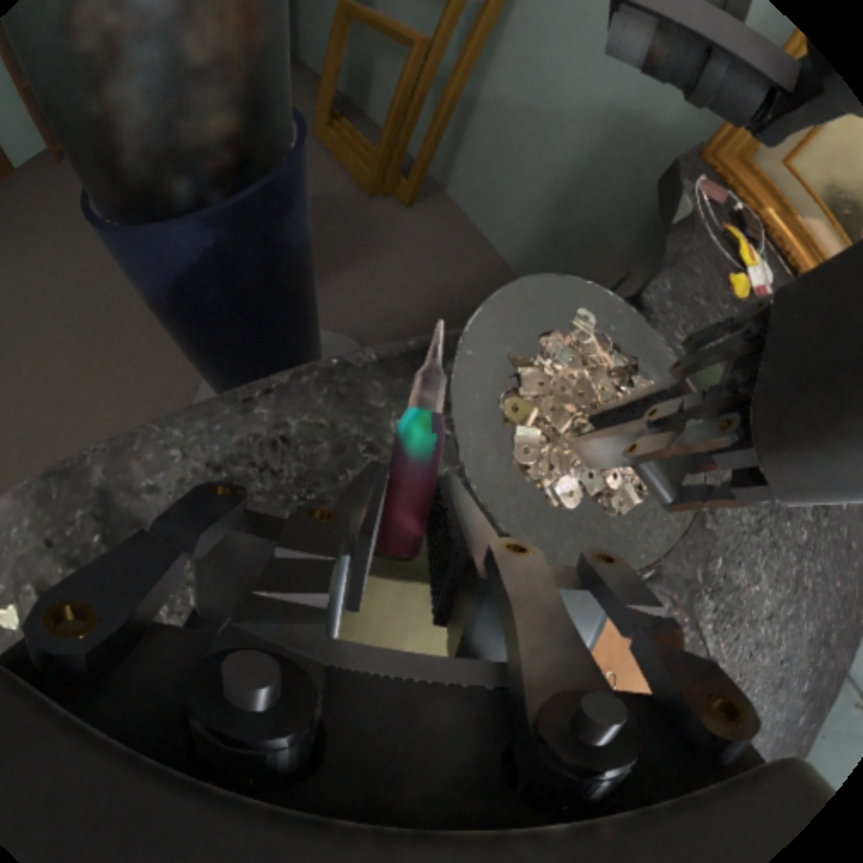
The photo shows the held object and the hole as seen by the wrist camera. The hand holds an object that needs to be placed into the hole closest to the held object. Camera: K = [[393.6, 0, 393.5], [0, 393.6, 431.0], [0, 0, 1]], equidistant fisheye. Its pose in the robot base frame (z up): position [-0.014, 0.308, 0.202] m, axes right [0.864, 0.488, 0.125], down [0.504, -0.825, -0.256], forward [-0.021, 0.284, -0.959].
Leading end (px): (397, 549)
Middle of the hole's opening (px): (390, 553)
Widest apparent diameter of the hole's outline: 50 px
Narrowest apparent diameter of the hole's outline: 12 px
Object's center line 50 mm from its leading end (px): (424, 413)
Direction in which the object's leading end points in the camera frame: [-0.18, 0.98, 0.03]
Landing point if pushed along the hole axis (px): (395, 561)
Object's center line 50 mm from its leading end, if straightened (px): (423, 414)

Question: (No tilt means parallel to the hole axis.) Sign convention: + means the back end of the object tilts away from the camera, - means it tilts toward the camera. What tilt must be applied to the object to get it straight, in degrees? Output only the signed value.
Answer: +5

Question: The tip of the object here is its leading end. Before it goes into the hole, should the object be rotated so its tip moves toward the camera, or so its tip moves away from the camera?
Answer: It should be rotated so its tip moves toward the camera.

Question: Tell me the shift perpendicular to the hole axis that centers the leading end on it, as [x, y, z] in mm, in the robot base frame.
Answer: [-1.5, 1.9, -11.0]

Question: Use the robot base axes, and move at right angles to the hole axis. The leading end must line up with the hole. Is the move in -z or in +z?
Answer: -z

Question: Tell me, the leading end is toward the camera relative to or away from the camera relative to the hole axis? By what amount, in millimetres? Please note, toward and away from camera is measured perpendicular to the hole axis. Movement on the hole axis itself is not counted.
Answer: Hard to tell from this view: somewhere between 15.0 mm toward and 3.0 mm toward. A closer look or another angle would help.

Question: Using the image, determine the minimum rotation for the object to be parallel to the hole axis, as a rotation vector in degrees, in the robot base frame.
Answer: [-5, -2, 0]

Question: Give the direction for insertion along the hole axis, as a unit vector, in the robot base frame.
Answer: [0.34, -0.92, -0.21]
